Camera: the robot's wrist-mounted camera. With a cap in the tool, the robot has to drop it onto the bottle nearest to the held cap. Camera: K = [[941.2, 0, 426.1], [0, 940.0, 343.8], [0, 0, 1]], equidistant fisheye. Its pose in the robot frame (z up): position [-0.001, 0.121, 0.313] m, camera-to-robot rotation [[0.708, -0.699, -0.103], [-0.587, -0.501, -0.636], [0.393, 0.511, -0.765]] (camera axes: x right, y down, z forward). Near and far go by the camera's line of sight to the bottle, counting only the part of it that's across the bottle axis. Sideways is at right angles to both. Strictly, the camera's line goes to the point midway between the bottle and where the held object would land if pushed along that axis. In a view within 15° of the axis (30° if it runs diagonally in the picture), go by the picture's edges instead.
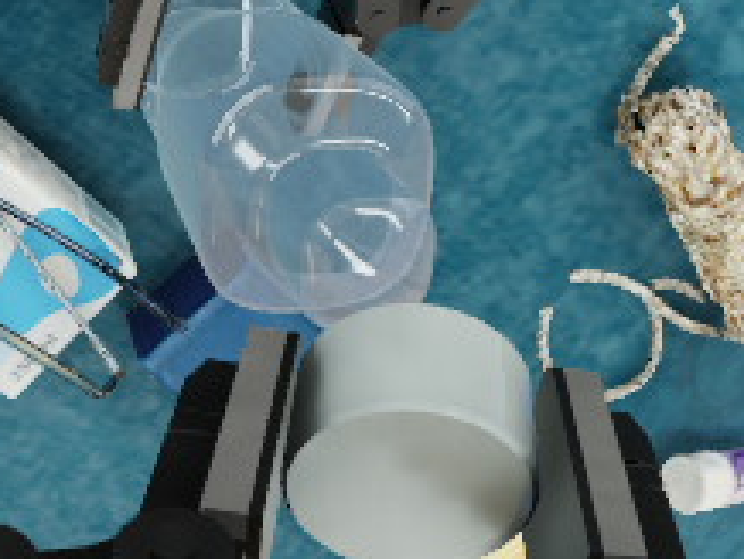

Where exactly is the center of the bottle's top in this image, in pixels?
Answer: [368, 265]

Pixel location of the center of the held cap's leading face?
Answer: [413, 398]

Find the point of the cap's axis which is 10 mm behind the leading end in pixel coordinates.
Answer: [411, 451]

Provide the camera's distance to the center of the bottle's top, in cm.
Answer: 16.5 cm

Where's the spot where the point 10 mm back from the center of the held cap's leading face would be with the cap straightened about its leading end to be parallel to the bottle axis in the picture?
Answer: [442, 439]

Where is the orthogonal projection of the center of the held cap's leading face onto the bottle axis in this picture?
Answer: [460, 383]

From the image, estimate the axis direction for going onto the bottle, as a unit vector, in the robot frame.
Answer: [0.00, 0.00, -1.00]

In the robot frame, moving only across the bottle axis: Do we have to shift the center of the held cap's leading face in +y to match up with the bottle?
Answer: no

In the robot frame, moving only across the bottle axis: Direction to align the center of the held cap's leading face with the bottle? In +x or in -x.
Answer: +x

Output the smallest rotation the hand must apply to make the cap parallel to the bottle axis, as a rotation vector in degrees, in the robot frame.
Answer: [9, 24, 0]

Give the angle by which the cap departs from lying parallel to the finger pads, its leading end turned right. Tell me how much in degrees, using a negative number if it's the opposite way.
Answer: 1

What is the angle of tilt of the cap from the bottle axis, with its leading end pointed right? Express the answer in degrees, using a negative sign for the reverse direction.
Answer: 25

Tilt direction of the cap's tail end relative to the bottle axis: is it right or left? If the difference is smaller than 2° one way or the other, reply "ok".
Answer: left

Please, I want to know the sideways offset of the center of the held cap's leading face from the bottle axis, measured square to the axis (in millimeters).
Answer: 7.2
